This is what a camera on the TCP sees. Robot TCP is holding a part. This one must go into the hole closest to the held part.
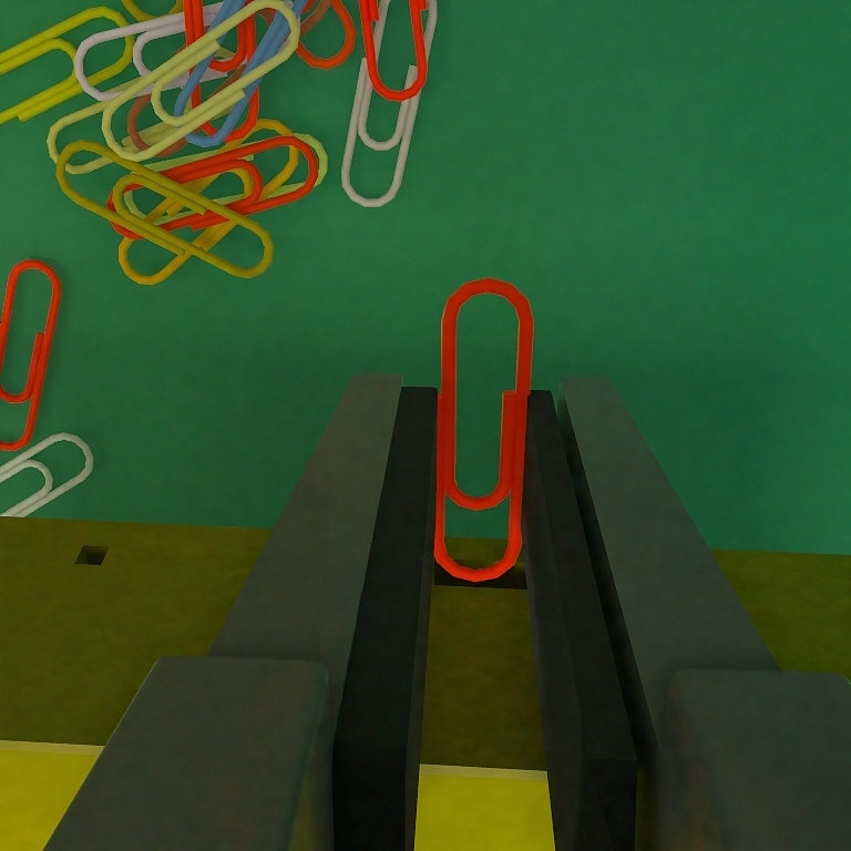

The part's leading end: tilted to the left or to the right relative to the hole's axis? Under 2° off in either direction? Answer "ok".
ok

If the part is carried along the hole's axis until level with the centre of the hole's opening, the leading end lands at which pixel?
(474,603)

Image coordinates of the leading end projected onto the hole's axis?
(487,551)

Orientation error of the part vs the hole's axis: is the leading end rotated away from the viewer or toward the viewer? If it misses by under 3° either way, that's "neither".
toward

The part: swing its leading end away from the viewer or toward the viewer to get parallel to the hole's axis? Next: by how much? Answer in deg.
away, 11.5°

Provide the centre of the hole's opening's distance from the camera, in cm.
9.2 cm

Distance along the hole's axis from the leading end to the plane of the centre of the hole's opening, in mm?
3 mm

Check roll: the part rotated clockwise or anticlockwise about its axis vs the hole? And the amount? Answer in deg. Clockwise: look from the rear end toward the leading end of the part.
anticlockwise, 0.1°

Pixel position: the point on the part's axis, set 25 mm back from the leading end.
(482,310)

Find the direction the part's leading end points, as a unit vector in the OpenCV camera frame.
[0.00, 0.92, 0.40]

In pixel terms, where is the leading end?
(475,581)

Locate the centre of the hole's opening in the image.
(486,573)

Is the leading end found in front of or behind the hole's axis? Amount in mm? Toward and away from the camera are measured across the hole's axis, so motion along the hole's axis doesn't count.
in front, 4 mm

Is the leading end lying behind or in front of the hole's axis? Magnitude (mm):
in front, 4 mm
